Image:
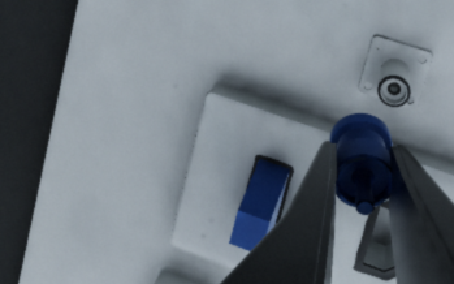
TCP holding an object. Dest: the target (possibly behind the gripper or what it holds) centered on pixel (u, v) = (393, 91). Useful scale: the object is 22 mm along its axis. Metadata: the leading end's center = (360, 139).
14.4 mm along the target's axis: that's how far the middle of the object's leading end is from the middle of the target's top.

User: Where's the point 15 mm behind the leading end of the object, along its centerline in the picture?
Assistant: (363, 183)

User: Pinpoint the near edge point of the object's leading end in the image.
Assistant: (364, 112)

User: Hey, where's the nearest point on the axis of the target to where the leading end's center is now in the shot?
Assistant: (392, 114)

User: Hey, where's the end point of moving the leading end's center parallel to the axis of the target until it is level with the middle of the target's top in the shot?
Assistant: (364, 114)

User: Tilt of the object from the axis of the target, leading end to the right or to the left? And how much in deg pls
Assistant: left, 8°

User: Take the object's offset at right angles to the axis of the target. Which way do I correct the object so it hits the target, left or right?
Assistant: right

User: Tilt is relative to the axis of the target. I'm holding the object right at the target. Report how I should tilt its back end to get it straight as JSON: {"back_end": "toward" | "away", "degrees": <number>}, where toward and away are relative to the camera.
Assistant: {"back_end": "toward", "degrees": 9}

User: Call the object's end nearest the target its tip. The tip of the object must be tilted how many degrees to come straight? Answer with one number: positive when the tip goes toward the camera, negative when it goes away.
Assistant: -9°

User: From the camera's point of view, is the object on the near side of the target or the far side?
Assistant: The far side.

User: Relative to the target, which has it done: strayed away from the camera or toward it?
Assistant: away
